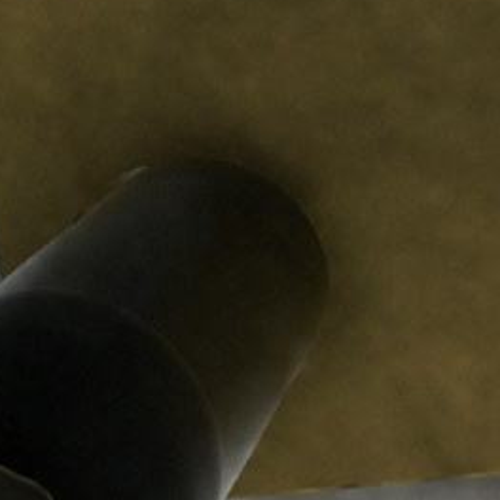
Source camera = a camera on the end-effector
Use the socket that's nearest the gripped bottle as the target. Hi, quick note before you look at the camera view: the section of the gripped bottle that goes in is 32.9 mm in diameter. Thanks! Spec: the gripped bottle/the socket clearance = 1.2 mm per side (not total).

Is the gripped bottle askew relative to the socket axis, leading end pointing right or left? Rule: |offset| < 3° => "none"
none
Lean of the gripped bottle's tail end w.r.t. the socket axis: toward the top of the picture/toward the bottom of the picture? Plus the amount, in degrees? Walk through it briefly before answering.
Leading end at (208, 270)
50 mm back along its center line: (85, 416)
If it were straight, that would be at (94, 303)
The difference has a component of 115.4 px toward the bottom of the picture
At about 9.62 px/mm, that's 115.4 / 9.62 = 12.0 mm
Its tail end leans asin(12.0 / 50) = 14° that way, so its leading end points toward the top of the picture
=> down, 14°
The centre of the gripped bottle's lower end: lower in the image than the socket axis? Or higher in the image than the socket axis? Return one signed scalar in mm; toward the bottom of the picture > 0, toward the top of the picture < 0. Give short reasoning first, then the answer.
Leading end at (208, 270), socket at (174, 286)
Gap along the axis ≈ 8.9 mm
Pushed straight in, it lands at (223, 266)
Its miss has a component of 22.1 px toward the top of the picture
Scale that way ≈ 7.08 px/mm
Offset = 22.1 / 7.08 = 3.1 mm
=> -3.1
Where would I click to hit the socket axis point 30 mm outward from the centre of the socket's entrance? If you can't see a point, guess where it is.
(112, 305)
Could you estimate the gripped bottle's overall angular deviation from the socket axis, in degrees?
14°
